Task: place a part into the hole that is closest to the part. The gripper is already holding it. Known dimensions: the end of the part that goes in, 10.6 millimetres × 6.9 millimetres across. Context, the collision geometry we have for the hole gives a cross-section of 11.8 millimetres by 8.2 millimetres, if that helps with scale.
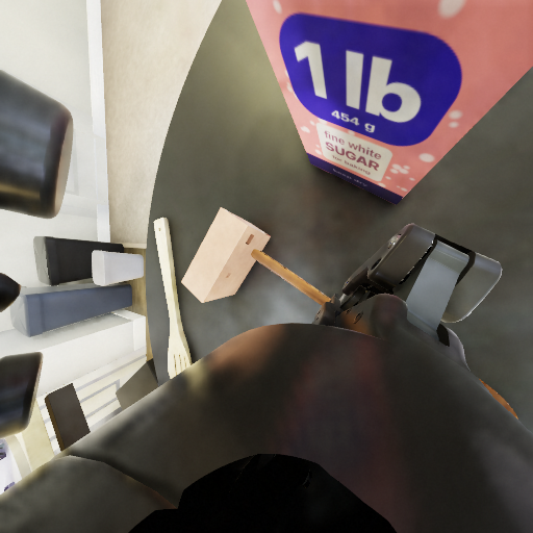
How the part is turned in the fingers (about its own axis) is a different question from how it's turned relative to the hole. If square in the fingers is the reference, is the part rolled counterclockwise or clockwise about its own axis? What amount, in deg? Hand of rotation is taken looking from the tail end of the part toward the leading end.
Unclear from this view: somewhere between 23 deg clockwise and 25 deg counterclockwise. A closer look or another angle would help.

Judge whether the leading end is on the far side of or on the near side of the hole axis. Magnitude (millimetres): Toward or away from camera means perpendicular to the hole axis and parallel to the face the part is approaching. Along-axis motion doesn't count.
Unclear from this view: probably between 5.0 mm to the near side and 5.0 mm to the far side. A closer look or another angle would help.

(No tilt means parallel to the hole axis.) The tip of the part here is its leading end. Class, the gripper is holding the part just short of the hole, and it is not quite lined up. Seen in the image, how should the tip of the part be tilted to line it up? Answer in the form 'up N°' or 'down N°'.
up 2°

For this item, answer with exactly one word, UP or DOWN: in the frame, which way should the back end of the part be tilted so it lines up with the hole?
DOWN

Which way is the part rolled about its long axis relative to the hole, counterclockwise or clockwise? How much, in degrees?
Unclear from this view: probably between 28 deg clockwise and 19 deg counterclockwise. I'd look again from closer, or from another side.
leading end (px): (253, 251)
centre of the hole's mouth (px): (249, 239)
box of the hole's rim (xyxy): [245, 233, 254, 244]
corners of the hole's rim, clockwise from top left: (251, 233), (254, 235), (248, 244), (245, 243)
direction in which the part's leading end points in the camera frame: [-0.79, -0.56, 0.25]
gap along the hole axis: 9.8 mm
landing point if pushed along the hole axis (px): (246, 246)
